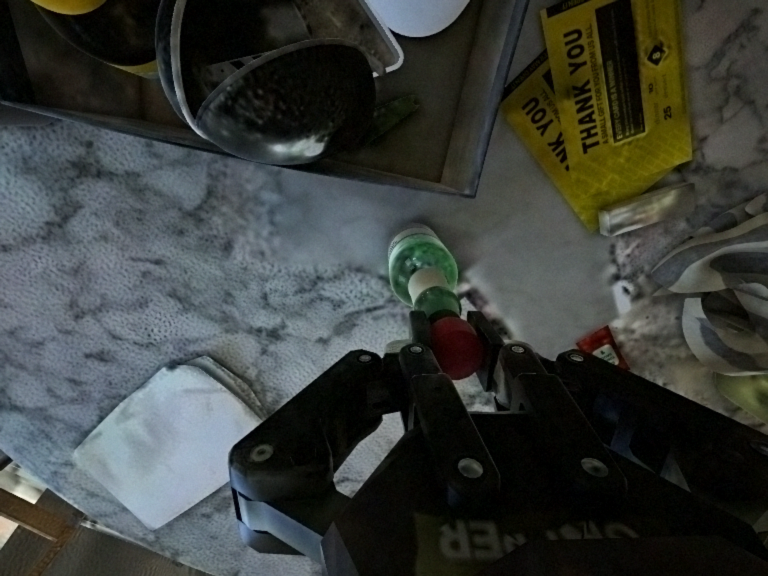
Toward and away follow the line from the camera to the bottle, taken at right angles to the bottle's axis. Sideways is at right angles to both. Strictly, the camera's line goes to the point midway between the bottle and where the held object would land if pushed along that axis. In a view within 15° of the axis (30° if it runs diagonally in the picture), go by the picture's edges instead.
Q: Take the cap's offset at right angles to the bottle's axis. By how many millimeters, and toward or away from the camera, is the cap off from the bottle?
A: 1.8 mm away from the camera.
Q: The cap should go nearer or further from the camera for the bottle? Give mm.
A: Nearer, 1.8 mm.
